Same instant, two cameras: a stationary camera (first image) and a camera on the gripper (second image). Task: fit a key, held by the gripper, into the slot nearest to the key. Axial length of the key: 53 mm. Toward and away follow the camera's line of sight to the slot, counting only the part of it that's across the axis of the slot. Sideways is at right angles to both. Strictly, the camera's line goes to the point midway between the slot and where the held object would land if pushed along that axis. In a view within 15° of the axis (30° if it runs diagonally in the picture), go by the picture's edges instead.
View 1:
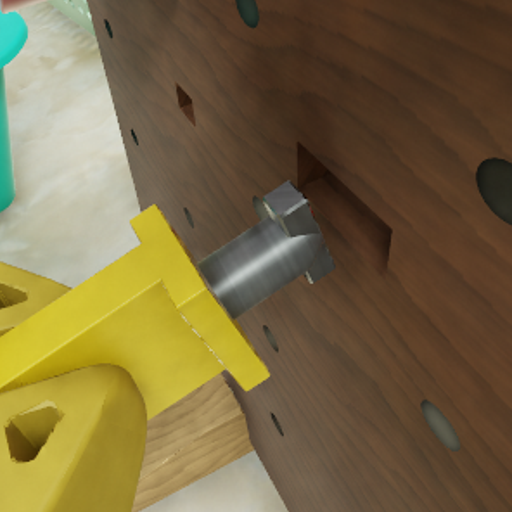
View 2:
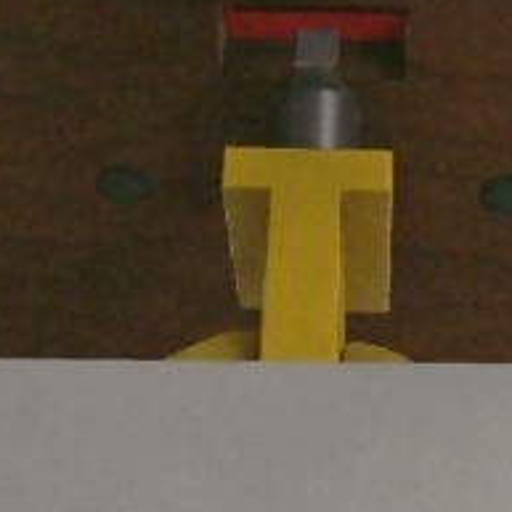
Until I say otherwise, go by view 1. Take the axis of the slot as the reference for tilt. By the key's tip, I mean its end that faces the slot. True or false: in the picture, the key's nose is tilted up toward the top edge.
True
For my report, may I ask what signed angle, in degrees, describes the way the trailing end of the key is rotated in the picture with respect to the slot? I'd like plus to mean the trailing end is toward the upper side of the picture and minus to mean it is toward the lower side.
-9°
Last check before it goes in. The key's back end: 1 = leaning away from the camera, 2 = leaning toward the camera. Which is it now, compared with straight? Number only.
1
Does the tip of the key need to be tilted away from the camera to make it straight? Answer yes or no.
yes
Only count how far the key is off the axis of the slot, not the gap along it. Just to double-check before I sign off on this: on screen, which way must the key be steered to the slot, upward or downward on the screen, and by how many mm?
Upward, 0.9 mm
